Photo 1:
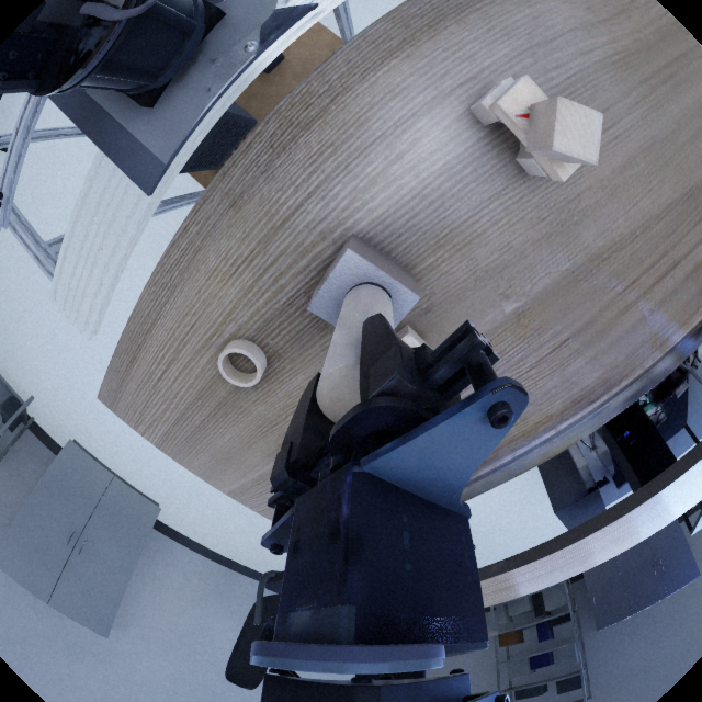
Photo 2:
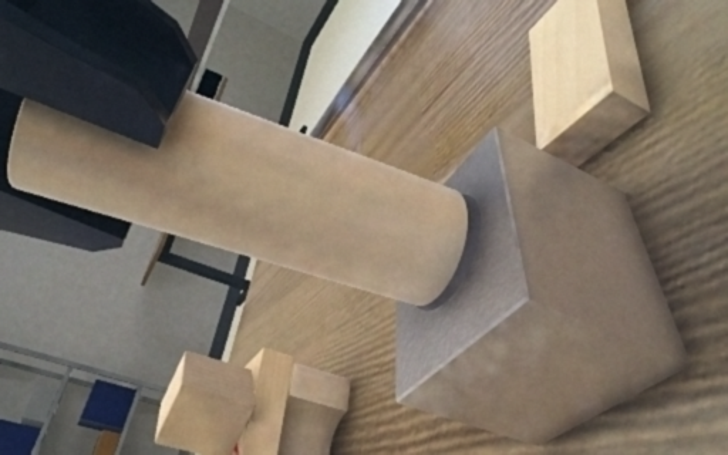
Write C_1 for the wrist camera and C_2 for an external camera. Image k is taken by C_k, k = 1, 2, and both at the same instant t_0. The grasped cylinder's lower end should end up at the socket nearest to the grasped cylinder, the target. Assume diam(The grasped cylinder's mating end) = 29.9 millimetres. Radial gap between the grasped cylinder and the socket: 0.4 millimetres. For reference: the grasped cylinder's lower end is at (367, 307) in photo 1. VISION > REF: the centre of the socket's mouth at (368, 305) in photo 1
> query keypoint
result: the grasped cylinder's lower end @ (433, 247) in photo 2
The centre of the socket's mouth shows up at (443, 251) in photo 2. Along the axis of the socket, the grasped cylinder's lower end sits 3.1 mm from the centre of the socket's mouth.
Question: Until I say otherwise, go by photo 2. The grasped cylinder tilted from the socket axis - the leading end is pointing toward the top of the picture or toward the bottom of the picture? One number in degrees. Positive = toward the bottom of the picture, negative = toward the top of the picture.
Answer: -4

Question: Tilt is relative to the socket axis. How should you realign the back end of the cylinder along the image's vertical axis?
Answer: Tilt it up

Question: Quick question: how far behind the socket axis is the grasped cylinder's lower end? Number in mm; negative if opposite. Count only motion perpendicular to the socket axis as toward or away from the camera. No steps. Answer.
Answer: -0.3
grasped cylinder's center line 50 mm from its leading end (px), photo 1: (363, 346)
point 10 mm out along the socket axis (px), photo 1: (367, 312)
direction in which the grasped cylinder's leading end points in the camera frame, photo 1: [0.09, -0.48, 0.87]
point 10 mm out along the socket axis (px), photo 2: (408, 237)
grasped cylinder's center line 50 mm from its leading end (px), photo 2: (237, 181)
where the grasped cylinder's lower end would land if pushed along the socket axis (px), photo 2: (443, 251)
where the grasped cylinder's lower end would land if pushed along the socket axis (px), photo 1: (367, 305)

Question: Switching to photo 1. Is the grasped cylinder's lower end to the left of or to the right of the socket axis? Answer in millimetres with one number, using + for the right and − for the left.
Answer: -0.3
